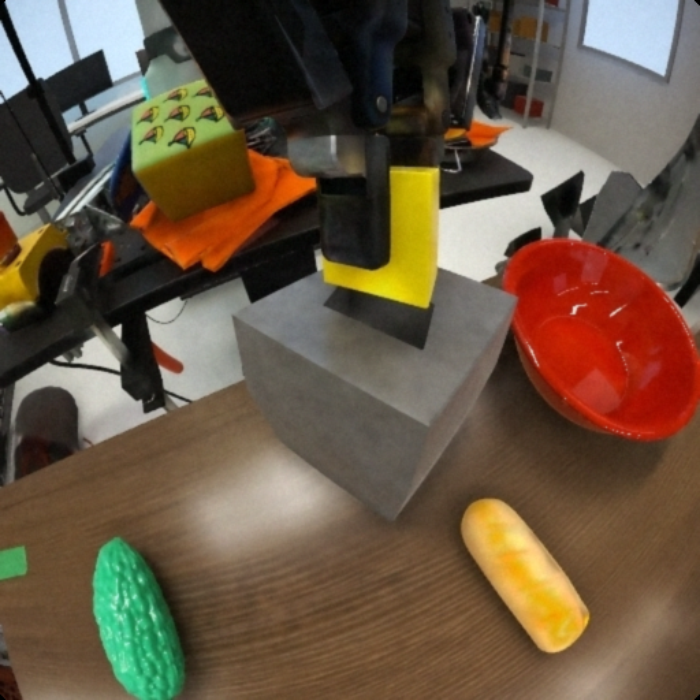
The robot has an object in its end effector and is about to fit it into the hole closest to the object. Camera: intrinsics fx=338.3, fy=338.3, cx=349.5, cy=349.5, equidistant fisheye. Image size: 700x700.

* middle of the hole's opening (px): [380, 304]
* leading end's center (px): [381, 278]
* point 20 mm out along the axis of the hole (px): [385, 253]
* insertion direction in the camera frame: [-0.03, 0.79, 0.62]
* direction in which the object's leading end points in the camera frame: [0.06, 0.83, 0.55]
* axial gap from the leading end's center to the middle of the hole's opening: 10.5 mm
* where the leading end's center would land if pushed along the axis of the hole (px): [379, 304]

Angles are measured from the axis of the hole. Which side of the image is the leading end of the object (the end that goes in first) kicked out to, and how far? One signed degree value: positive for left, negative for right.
-6°

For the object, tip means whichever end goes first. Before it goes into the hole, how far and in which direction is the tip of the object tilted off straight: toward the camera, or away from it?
4° toward the camera

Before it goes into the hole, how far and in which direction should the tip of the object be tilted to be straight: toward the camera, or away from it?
4° away from the camera

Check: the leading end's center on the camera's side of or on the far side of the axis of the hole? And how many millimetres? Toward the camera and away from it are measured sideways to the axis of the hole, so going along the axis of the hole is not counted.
0.2 mm to the far side
